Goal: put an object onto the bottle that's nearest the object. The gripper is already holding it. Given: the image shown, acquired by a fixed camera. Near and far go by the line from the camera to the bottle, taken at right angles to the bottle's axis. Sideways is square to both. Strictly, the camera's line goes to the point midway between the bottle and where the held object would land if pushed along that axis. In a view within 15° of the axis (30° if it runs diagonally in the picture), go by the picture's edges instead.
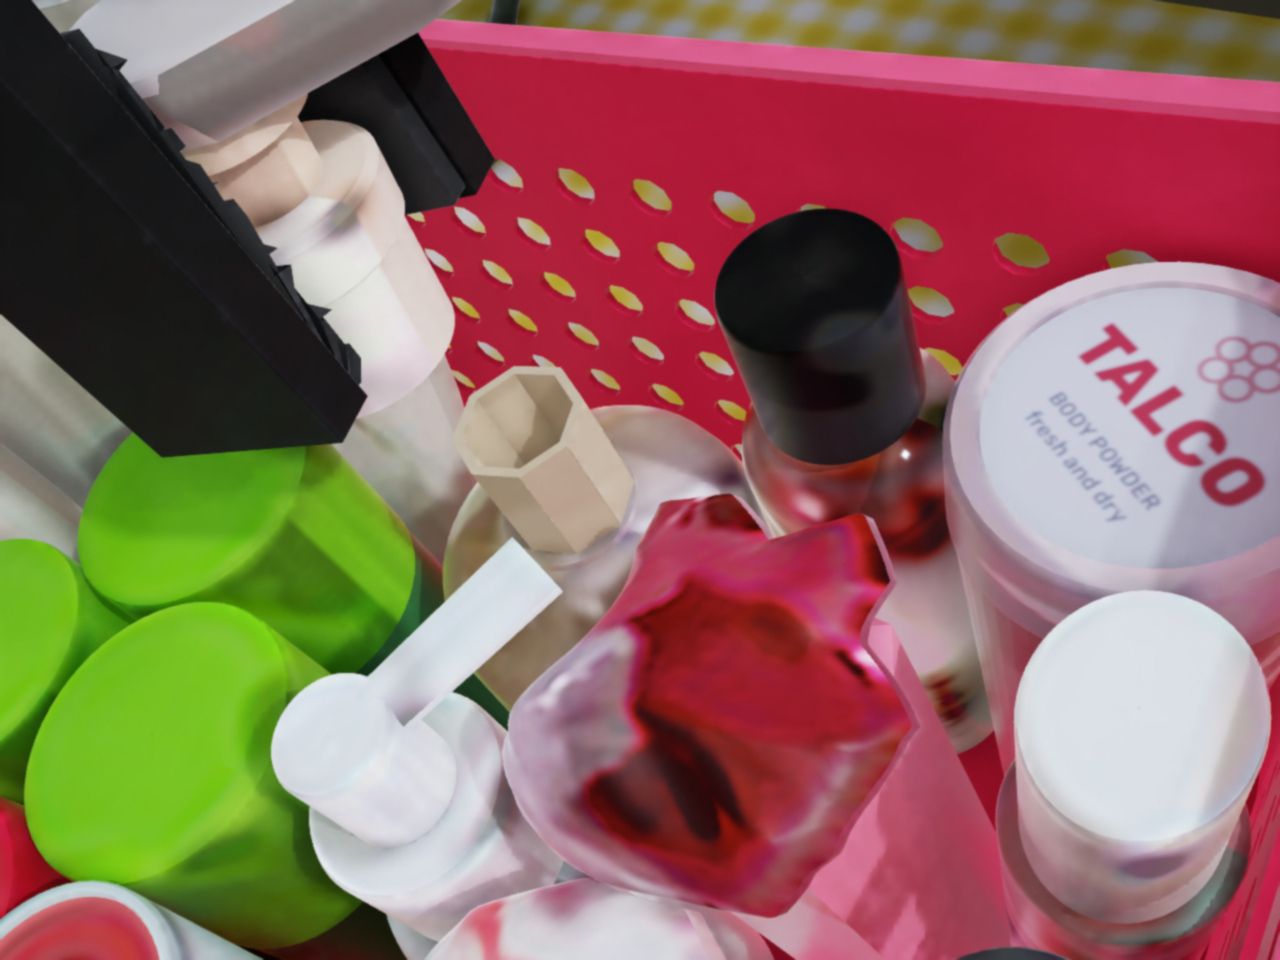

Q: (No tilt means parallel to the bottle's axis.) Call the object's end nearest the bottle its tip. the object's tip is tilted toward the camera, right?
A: yes
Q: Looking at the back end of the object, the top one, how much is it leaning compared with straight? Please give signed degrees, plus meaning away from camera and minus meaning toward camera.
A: +4°
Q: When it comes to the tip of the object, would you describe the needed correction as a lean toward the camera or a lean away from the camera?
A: Away
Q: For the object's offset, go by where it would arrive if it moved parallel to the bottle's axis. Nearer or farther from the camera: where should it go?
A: farther
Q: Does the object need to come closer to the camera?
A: No.
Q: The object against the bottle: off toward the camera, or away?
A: toward the camera
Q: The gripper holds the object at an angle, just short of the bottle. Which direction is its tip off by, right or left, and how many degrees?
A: Left, 3 degrees
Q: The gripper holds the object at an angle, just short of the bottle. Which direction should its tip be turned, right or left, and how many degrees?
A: Right, 3 degrees
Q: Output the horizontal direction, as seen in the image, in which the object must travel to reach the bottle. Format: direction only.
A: right
